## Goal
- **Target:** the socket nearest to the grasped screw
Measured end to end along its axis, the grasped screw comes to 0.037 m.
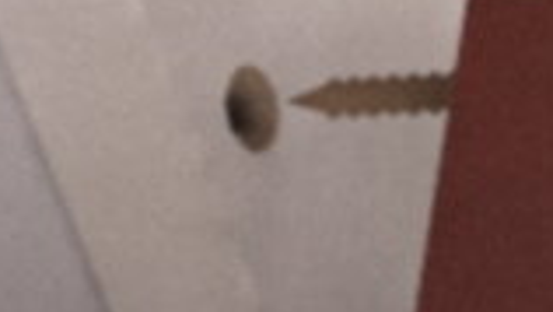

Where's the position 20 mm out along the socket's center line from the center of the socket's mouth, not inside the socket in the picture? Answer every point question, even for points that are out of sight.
(457, 62)

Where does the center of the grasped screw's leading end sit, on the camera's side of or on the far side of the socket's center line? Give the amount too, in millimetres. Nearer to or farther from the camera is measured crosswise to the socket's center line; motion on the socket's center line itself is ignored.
Camera's side, 4 mm

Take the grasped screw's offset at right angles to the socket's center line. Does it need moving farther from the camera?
Yes.

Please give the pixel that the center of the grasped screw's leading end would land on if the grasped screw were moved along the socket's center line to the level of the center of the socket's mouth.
(225, 114)

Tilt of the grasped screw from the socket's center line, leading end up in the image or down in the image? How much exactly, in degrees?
Up, 8 deg

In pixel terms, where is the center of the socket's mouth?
(253, 108)

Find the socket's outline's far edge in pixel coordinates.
(274, 104)

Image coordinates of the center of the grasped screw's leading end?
(284, 101)

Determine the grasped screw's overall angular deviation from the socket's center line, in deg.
8 deg
